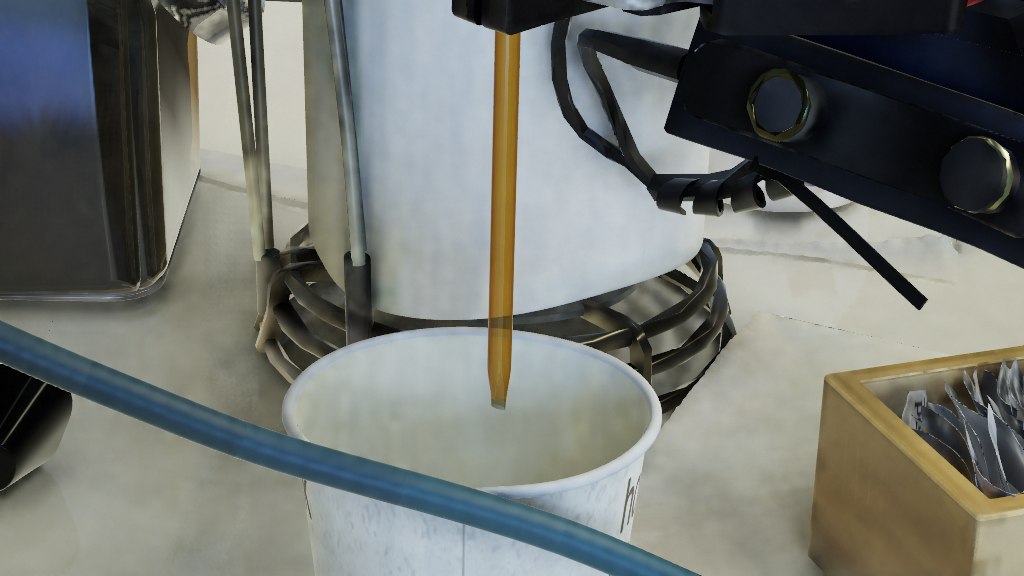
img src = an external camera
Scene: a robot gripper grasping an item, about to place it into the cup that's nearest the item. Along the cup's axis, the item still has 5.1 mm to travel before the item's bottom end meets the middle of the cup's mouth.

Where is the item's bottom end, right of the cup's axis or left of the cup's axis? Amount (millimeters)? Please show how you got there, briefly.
Lower end at (498, 407), cup at (472, 404)
Gap along the axis ≈ 5.1 mm
Pushed straight in, it lands at (497, 427)
Its miss has a component of 26.1 px right
Scale that way ≈ 4.29 px/mm
Offset = 26.1 / 4.29 = 6.1 mm
So: right, 6.1 mm

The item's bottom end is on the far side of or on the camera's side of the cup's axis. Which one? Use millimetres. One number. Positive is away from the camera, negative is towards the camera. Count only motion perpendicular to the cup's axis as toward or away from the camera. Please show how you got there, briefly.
Lower end at (498, 407), cup at (472, 404)
Gap along the axis ≈ 5.1 mm
Pushed straight in, it lands at (497, 427)
Its miss has a component of 22.3 px towards the camera
Scale that way ≈ 1.92 px/mm
Offset = 22.3 / 1.92 = 11.6 mm
So: -11.6

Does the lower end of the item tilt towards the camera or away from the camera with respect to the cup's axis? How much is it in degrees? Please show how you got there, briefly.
If it were straight, the item would be seen about 64° from end-on
It's seen about 62° from end-on
Its top leans 64 - 62 = 2° towards the camera, so its lower end points away from the camera
So: away, 2 degrees

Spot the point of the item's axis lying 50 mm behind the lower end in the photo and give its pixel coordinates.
(503, 208)

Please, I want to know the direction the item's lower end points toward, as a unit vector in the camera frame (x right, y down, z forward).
[-0.02, 0.90, 0.43]

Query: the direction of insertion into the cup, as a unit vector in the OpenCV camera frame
[-0.02, 0.92, 0.40]

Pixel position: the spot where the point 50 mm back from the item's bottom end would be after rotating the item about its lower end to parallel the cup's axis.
(503, 205)
